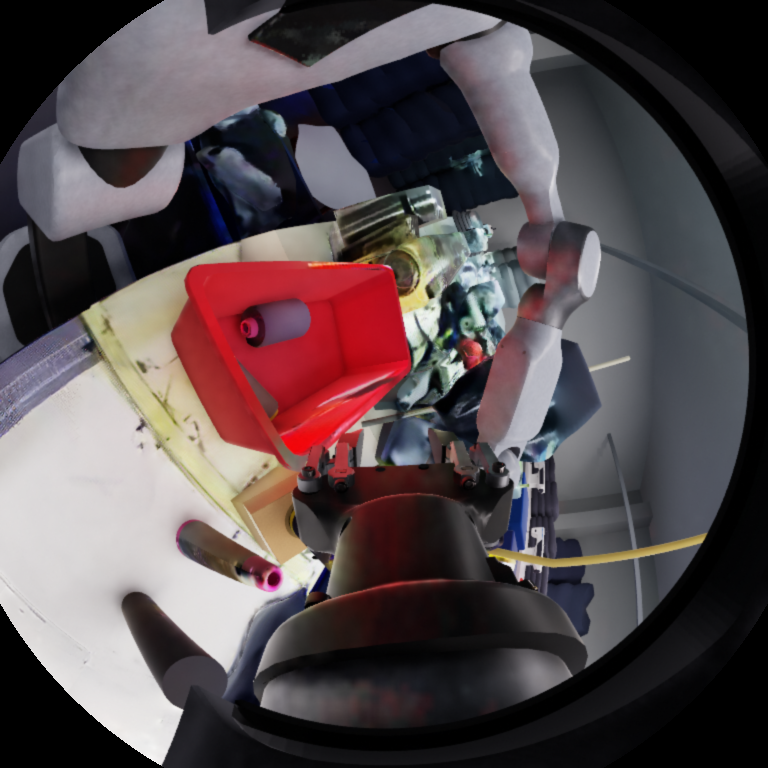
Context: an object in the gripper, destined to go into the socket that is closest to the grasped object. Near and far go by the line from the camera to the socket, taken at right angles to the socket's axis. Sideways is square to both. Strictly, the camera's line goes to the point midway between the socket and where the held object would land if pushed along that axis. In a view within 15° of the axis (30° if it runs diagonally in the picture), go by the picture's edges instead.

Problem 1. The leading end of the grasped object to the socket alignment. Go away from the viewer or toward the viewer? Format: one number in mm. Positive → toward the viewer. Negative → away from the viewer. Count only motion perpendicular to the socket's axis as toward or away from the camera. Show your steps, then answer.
Leading end at (309, 520), socket at (307, 517)
Gap along the axis ≈ 7.0 mm
Pushed straight in, it lands at (306, 517)
Its miss has a component of 0.1 px toward the viewer
Scale that way ≈ 0.58 px/mm
Offset = 0.1 / 0.58 = 0.2 mm
Answer: -0.2
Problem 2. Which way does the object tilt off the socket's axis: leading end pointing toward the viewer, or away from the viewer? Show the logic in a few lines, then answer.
Leading end at (309, 520)
10 mm back along its center line: (311, 522)
If it were straight, that would be at (313, 523)
The difference has a component of 1.0 px toward the viewer
At about 0.59 px/mm, that's 1.0 / 0.59 = 1.7 mm
Its tail end leans asin(1.7 / 10) = 10° that way, so its leading end points away from the viewer
Answer: away
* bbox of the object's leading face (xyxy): [289, 501, 327, 538]
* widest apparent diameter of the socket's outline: 39 px
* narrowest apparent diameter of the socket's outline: 32 px
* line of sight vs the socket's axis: 39°
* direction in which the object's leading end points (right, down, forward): [-0.56, 0.02, 0.82]
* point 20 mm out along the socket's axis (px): (314, 523)
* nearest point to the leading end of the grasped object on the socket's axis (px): (309, 519)
